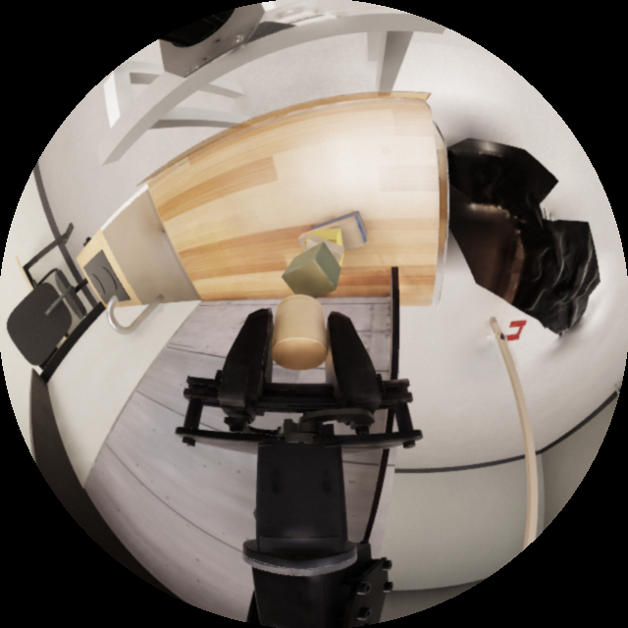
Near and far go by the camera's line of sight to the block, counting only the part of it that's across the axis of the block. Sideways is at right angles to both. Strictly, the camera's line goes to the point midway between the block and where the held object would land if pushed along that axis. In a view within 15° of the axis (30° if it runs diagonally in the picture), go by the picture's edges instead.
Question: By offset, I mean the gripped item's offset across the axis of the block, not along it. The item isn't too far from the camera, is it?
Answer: No, it isn't.

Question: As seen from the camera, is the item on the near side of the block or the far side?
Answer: near

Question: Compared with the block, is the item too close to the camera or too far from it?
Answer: Too close

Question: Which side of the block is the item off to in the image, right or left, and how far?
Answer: Right, 2.9 mm

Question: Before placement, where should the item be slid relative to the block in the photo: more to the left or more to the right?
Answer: It should be slid more to the left.

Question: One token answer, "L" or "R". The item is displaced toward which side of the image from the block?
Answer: R

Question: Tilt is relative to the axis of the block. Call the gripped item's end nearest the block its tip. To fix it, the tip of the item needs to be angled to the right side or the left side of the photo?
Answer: It needs to be angled to the right side.

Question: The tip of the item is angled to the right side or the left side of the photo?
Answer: It is angled to the left side.

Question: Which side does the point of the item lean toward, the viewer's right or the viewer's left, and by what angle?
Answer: The viewer's left, 15°
